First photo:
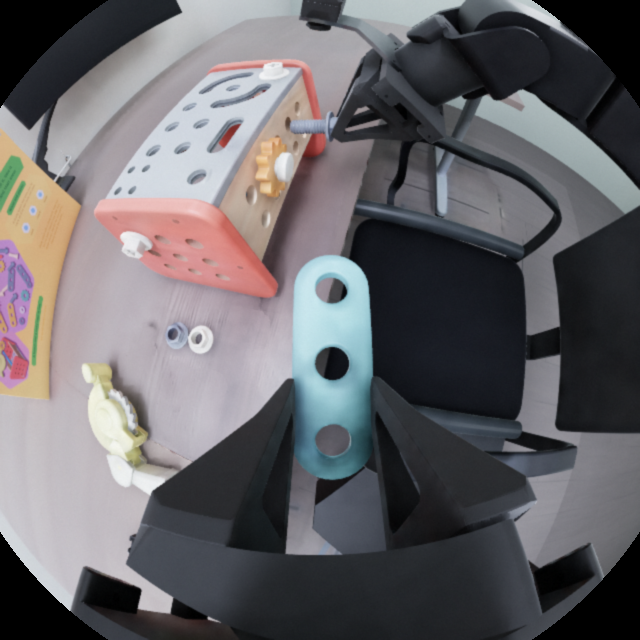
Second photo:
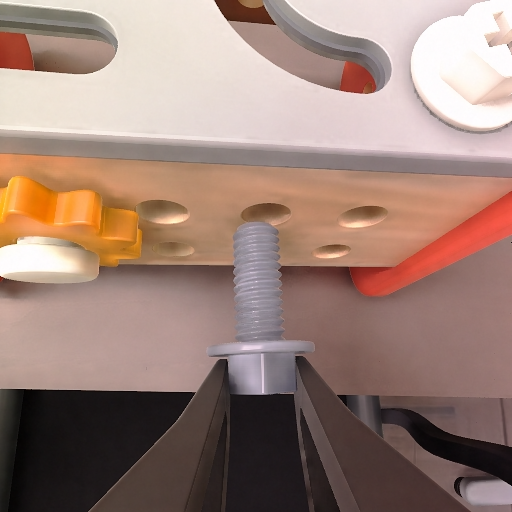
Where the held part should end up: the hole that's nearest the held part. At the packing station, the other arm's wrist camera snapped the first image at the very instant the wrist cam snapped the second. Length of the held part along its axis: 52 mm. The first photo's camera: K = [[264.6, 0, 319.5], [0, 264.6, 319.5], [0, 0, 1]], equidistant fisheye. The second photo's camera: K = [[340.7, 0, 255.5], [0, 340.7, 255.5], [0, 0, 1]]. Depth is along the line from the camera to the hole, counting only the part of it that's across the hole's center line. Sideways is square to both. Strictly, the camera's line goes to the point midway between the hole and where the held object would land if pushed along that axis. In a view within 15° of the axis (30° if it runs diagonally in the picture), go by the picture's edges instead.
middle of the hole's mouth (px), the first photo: (288, 124)
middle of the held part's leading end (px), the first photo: (292, 126)
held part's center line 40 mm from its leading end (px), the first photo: (330, 126)
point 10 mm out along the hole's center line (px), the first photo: (297, 123)
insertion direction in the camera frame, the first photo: [-0.96, -0.17, 0.23]
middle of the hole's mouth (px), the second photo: (266, 215)
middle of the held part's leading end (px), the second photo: (256, 228)
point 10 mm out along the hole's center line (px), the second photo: (267, 241)
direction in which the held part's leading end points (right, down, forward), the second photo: [-0.04, -0.95, 0.31]
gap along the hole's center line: 4.8 mm
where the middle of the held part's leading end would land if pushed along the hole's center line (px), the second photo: (256, 216)
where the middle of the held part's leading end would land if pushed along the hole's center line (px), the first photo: (287, 126)
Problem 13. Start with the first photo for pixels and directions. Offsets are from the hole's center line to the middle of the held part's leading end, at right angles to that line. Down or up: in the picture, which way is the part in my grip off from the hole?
down
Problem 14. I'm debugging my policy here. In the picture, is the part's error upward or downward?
Downward
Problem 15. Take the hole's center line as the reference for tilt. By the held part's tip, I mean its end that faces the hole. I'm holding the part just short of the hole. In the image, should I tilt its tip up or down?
Down
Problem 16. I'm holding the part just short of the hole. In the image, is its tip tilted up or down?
Up
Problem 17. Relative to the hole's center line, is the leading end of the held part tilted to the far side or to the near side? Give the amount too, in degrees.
near side, 2 degrees
